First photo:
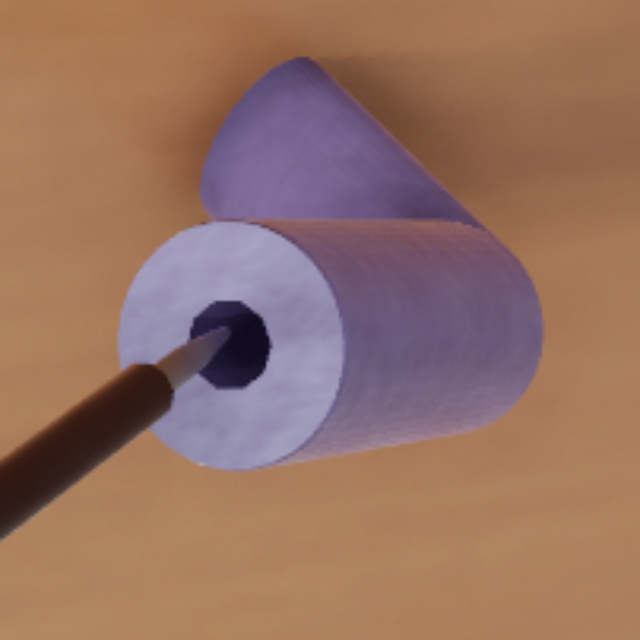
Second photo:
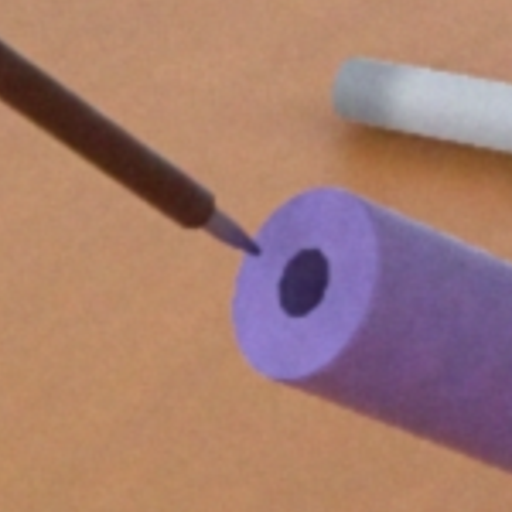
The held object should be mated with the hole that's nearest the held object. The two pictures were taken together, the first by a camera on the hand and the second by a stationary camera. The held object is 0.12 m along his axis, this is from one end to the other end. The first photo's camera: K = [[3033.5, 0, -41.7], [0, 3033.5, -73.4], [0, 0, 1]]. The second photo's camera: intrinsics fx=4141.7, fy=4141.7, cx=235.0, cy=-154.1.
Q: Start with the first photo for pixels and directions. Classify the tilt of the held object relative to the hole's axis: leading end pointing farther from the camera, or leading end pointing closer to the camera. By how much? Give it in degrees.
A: closer, 5°

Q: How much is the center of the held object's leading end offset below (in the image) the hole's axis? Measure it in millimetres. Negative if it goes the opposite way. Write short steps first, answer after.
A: Leading end at (228, 329), hole at (228, 345)
Gap along the axis ≈ 4.0 mm
Pushed straight in, it lands at (252, 327)
Its miss has a component of 15.3 px up in the image
Scale that way ≈ 14.71 px/mm
Offset = 15.3 / 14.71 = 1.0 mm
Answer: -1.0

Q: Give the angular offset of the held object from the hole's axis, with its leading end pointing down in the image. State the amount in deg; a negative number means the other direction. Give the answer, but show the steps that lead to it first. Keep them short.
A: Leading end at (228, 329)
30 mm back along its center line: (6, 496)
If it were straight, that would be at (21, 344)
The difference has a component of 150.7 px down in the image
At about 17.18 px/mm, that's 150.7 / 17.18 = 8.8 mm
Its tail end leans asin(8.8 / 30) = 17° that way, so its leading end points up in the image
Answer: -17

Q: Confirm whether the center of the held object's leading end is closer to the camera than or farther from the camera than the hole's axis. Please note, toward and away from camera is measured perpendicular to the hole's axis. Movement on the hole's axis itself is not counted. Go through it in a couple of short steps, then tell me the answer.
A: The first photo: leading end at (228, 329), hole at (228, 345)
The second photo: leading end at (260, 254), hole at (303, 282)
Let g be the gap along the axis, d the offset away from the first photo's camera, and s the offset downward in the first photo
s ≈ -1.0 mm
In the first photo it looks -0.1 mm out along the axis: 0.41 g + 0.91 d + 0.01 s = -0.1
In the second photo it looks 4.3 mm out along the axis: 0.75 g - 0.42 d - 0.51 s = 4.3
Solving: g = 4.0 mm, d = -1.9 mm
Answer: closer
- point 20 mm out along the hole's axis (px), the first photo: (100, 355)
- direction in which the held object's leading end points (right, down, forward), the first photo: [0.51, -0.22, 0.83]
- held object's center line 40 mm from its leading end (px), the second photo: (25, 88)
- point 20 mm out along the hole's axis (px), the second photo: (134, 211)
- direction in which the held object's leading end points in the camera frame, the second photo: [0.45, 0.40, 0.80]
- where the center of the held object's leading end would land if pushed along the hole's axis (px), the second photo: (293, 268)

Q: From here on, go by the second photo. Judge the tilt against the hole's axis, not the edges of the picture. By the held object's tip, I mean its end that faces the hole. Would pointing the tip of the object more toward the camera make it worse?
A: No

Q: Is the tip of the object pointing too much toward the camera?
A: No
